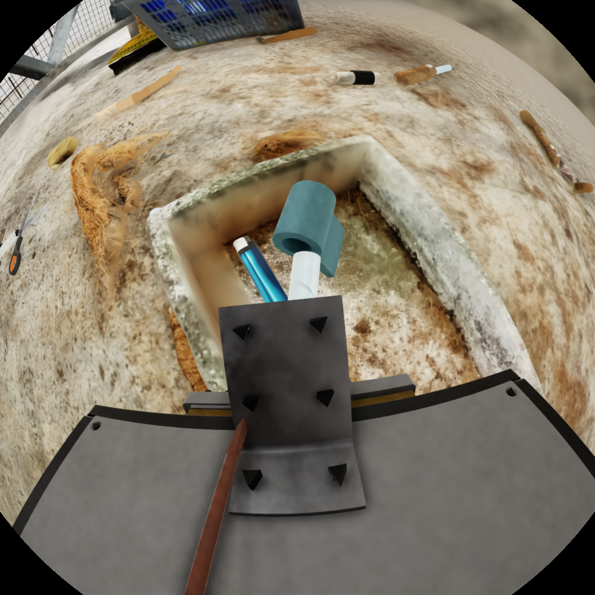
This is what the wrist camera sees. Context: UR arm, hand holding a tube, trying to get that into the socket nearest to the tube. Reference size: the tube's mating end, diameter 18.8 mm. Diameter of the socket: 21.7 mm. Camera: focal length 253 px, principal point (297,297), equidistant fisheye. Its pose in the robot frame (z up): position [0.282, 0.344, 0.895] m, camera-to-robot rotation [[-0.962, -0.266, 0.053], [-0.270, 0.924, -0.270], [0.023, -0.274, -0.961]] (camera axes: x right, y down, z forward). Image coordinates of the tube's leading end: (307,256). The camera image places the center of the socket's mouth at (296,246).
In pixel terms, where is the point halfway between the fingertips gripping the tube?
(297,329)

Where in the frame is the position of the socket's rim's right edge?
(312,251)

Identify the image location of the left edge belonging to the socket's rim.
(281,242)

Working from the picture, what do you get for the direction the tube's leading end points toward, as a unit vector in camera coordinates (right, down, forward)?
[0.11, -0.96, 0.26]

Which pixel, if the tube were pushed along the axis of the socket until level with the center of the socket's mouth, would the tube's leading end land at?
(308,251)

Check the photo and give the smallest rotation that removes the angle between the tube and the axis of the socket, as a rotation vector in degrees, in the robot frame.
[1, 0, -10]

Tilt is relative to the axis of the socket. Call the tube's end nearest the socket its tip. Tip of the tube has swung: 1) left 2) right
1

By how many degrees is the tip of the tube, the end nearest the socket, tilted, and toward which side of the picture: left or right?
10° to the left

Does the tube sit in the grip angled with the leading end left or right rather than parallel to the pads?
right

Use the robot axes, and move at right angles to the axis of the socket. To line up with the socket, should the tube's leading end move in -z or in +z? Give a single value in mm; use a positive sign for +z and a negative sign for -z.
3.2

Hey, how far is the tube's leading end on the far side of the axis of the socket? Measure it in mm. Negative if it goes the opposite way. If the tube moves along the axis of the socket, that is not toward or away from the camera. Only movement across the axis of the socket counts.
2.4

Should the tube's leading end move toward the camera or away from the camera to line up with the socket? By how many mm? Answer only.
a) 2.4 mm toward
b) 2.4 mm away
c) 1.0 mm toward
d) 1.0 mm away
a

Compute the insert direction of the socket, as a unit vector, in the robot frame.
[0.00, -1.00, 0.00]

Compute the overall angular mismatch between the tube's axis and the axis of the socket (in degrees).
10 degrees
